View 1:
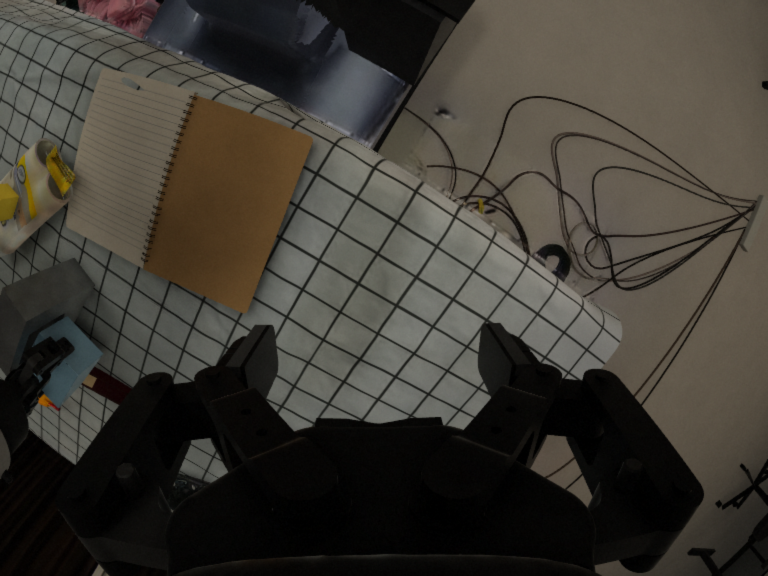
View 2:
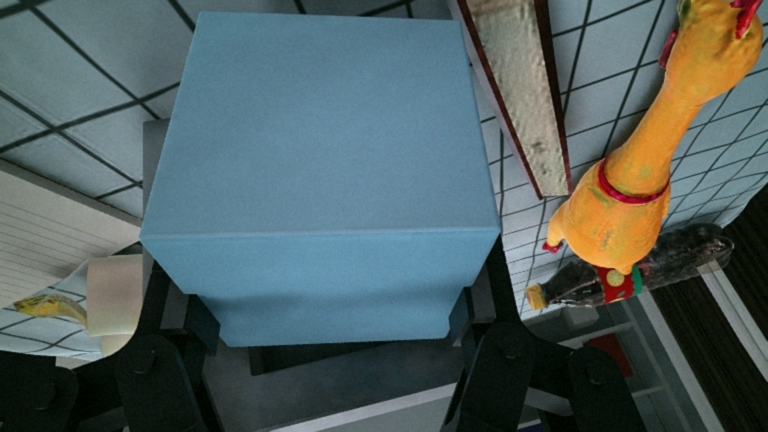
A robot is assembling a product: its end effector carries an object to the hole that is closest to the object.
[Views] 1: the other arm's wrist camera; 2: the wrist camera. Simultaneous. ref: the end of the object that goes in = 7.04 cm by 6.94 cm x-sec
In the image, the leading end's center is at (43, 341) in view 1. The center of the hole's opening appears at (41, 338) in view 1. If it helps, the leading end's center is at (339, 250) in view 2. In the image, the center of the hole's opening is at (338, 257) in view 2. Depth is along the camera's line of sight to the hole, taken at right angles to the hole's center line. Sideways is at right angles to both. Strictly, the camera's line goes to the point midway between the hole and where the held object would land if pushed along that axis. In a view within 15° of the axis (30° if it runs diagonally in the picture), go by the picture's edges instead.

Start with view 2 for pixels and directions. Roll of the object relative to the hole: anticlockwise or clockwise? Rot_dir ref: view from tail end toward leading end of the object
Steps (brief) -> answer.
Across its leading end, its midline runs from (241, 251) to (434, 248)
Matched to the hole, that would run from (240, 269) to (430, 232)
So it's rolled about 11° clockwise
Answer: Clockwise
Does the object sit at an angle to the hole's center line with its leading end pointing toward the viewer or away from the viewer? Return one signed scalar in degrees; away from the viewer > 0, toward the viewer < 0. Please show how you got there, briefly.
If it were straight, the object would be seen about 24° from end-on
It's seen about 28° from end-on
Its tail end leans 28 - 24 = 4° away from the viewer, so its leading end points toward the viewer
Answer: -4
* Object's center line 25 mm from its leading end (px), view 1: (56, 355)
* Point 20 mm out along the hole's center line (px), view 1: (50, 350)
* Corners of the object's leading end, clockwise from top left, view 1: (39, 332), (67, 315), (47, 348), (20, 368)
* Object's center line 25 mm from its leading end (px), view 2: (336, 212)
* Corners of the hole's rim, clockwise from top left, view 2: (232, 194), (405, 164), (458, 327), (251, 376)
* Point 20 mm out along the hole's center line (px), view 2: (336, 233)
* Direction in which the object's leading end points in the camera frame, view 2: [-0.05, 0.54, 0.84]
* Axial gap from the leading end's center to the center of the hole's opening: 4.2 mm
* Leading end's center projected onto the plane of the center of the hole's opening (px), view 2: (339, 254)
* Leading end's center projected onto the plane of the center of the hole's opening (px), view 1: (41, 338)
